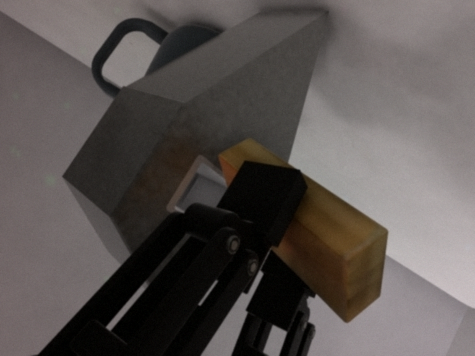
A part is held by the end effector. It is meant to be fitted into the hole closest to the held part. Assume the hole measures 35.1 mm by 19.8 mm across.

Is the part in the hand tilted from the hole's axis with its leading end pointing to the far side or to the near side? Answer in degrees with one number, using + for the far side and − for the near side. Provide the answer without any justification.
+4.8

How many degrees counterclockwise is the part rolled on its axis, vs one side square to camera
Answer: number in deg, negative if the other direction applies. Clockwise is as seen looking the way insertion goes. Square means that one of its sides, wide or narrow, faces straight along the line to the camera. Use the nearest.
-27.5

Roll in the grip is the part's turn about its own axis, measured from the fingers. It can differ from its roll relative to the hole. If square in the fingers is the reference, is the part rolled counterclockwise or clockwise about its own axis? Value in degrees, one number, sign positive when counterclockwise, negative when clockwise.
-15.4

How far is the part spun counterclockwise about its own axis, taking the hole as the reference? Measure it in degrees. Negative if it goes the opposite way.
-27.7

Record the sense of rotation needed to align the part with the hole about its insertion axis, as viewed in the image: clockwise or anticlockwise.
anticlockwise

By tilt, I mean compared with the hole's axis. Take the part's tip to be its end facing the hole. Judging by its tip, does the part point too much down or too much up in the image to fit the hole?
up
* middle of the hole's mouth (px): [215, 202]
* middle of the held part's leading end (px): [241, 176]
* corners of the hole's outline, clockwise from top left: [202, 161], [249, 198], [226, 237], [173, 208]
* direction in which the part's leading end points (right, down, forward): [-0.53, -0.46, 0.71]

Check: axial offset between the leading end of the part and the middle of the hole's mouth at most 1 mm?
no
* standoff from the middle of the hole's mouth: 9.3 mm
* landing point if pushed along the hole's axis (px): [224, 169]
